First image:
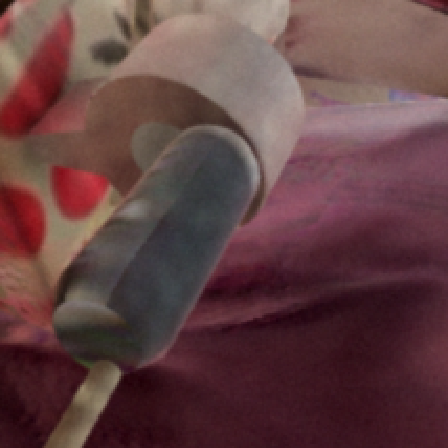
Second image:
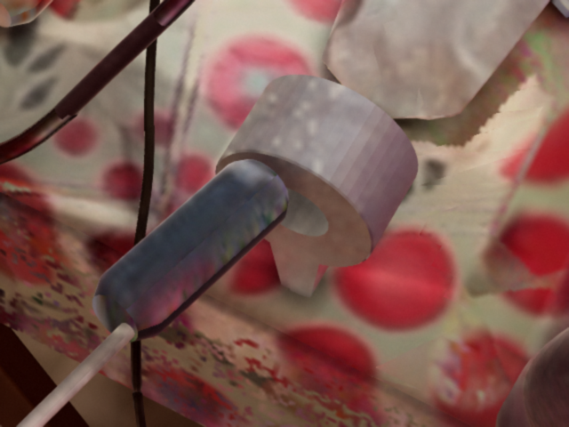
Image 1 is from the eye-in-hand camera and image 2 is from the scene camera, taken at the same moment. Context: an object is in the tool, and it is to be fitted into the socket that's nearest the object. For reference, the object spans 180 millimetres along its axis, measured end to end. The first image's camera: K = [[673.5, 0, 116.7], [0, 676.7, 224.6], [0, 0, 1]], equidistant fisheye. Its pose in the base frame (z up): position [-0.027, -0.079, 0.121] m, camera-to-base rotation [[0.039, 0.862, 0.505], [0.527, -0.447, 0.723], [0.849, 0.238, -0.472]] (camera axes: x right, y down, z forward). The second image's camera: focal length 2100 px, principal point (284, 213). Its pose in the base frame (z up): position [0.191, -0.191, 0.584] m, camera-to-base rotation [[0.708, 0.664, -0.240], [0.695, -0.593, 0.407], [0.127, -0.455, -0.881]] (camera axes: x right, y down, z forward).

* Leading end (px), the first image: (219, 160)
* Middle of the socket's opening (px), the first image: (170, 160)
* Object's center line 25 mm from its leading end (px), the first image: (182, 217)
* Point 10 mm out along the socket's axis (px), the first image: (152, 185)
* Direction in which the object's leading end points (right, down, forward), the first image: [0.41, -0.54, 0.73]
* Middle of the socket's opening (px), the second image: (292, 210)
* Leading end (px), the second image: (266, 183)
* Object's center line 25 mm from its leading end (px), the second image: (210, 235)
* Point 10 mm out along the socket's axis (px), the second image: (276, 237)
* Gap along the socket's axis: 5 mm
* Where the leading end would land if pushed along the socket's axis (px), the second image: (274, 170)
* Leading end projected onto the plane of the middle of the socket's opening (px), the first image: (228, 146)

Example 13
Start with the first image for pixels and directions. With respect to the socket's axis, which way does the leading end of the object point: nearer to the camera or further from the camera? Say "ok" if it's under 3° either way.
Further

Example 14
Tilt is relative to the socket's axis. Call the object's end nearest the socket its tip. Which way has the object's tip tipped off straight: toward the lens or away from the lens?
Away from the lens, by 14°.

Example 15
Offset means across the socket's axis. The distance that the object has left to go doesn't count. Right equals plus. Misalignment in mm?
10 mm

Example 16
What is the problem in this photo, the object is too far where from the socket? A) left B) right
B

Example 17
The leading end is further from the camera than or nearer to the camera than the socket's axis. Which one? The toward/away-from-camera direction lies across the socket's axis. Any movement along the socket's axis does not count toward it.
Nearer

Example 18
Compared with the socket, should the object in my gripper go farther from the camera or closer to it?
It should go farther from the camera.

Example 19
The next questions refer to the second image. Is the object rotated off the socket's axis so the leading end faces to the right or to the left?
Right

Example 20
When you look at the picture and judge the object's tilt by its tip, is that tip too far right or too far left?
The tip is too far right.
